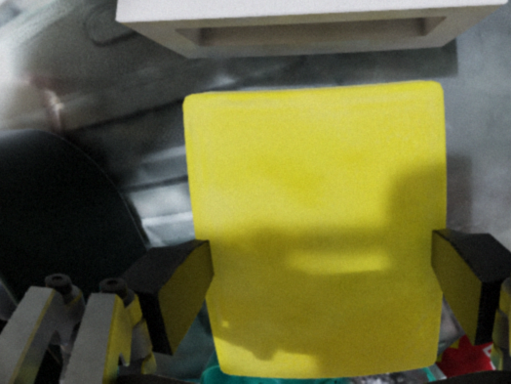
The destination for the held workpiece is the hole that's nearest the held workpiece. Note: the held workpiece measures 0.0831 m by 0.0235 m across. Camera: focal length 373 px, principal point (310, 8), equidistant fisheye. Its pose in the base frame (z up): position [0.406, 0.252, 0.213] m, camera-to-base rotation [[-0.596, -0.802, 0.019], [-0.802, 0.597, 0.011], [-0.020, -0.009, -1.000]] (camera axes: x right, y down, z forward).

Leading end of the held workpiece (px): (312, 88)
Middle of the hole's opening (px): (310, 33)
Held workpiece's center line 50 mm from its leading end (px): (320, 228)
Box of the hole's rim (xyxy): [172, 15, 448, 46]
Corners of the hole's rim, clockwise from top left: (172, 28), (448, 15), (425, 36), (199, 46)
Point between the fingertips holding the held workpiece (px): (321, 236)
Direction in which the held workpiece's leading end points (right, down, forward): [-0.06, -0.98, 0.17]
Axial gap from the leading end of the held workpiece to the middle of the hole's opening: 18.7 mm
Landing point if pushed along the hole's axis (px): (309, 34)
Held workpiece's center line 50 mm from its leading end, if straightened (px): (318, 234)
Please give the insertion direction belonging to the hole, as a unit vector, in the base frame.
[0.80, -0.53, -0.28]
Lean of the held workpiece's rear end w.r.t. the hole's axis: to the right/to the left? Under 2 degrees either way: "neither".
neither
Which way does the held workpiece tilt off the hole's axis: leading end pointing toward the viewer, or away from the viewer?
Toward
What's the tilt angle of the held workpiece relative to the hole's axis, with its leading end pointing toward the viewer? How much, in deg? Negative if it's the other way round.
7
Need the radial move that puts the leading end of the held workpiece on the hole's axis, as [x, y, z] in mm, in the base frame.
[-0.1, -0.3, 0.5]
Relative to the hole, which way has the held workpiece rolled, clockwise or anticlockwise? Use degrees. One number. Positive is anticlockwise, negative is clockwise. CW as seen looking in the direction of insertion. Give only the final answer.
0
